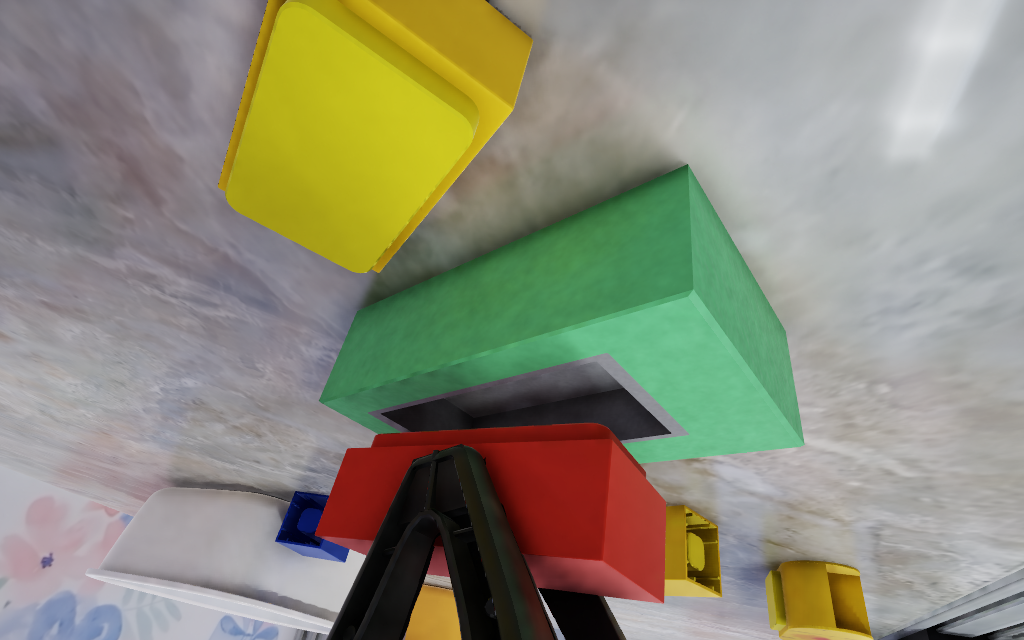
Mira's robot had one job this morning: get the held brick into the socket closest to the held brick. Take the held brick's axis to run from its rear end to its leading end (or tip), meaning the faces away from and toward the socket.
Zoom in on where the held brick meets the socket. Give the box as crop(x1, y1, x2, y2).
crop(230, 110, 760, 640)
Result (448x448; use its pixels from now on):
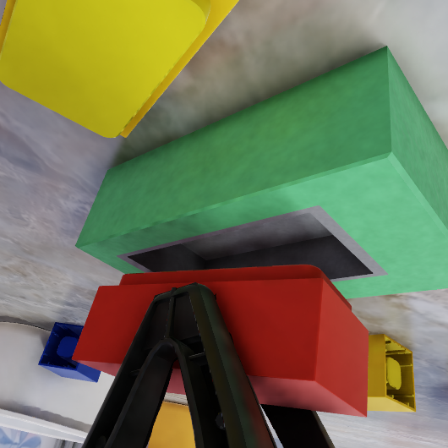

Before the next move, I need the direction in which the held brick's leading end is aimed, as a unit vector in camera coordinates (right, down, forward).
[0.18, -0.81, 0.56]

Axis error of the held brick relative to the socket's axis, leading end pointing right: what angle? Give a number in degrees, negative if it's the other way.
1

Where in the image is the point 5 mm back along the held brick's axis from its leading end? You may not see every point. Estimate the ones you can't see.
(227, 308)

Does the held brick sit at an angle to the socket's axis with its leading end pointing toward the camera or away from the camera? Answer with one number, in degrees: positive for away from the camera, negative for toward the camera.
-1

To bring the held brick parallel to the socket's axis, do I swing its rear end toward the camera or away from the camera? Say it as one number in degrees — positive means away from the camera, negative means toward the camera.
-1

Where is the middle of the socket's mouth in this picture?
(240, 264)

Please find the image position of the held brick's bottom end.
(230, 290)

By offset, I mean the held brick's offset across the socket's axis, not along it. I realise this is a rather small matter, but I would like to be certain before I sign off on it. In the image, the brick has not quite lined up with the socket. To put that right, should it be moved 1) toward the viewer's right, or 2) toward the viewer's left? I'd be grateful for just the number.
1

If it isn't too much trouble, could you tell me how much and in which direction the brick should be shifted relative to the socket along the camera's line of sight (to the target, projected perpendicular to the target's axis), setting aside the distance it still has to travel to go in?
4.2 mm away from the camera

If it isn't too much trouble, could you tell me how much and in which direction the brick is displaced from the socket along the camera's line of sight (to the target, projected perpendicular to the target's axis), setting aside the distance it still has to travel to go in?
4.2 mm toward the camera

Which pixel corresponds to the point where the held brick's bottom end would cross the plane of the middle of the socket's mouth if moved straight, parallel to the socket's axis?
(236, 257)

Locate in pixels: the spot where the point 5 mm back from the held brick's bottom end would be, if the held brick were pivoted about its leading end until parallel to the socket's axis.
(227, 308)

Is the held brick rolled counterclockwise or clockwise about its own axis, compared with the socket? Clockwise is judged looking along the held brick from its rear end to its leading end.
Clockwise

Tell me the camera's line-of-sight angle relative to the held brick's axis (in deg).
71
